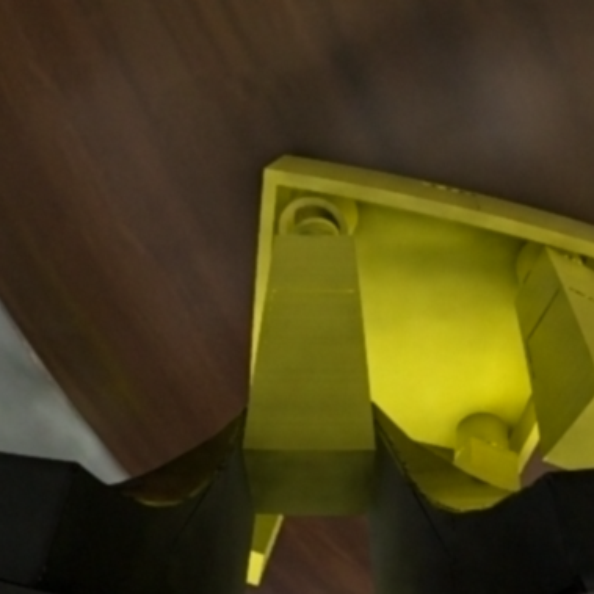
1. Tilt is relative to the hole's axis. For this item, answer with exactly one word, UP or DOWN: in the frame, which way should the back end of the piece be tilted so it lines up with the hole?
UP
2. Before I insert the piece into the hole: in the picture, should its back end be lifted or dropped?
Lifted
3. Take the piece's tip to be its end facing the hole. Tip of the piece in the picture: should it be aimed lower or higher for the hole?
lower
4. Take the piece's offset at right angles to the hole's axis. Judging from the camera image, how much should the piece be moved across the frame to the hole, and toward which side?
3 mm toward the left
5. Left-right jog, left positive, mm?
3 mm
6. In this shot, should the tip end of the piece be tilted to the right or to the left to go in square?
It should be tilted to the right.
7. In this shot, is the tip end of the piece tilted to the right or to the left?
It's tilted to the left.
